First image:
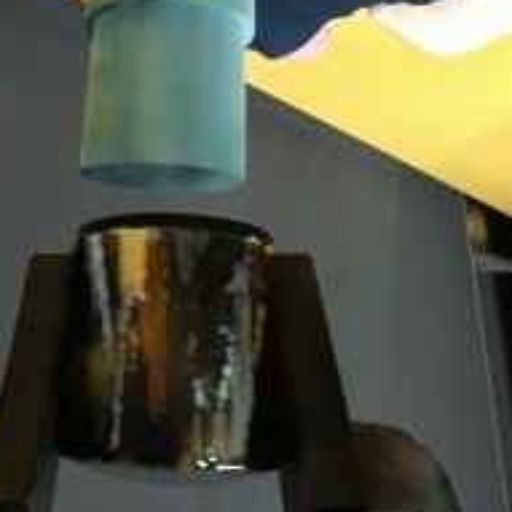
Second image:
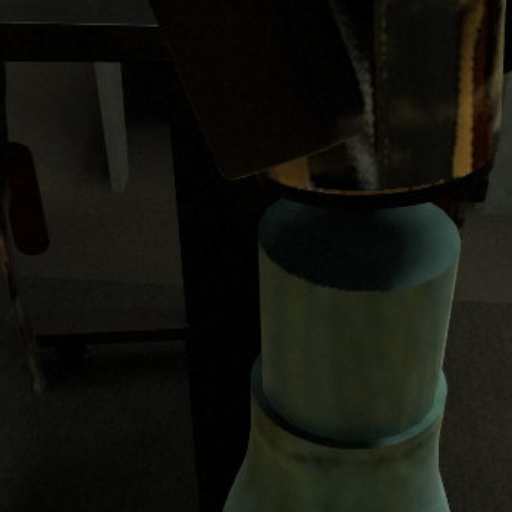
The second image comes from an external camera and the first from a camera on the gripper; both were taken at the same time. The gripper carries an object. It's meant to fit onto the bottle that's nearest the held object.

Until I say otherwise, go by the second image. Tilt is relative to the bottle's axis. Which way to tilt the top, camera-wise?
Toward the camera.
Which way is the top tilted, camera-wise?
Away from the camera.
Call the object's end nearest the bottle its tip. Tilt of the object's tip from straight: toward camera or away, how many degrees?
Toward, 6°
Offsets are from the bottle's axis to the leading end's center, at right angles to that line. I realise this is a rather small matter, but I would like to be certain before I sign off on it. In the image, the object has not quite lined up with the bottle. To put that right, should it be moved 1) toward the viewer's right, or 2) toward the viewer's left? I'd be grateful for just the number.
2
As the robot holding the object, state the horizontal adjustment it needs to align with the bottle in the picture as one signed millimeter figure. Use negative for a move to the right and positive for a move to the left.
+1 mm
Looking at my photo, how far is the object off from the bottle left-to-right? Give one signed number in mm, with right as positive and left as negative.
+1 mm
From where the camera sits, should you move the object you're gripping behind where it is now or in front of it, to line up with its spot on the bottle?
In front
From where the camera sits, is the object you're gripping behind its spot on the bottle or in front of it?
Behind
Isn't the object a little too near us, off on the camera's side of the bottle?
No
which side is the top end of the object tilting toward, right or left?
left
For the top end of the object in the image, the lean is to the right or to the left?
left
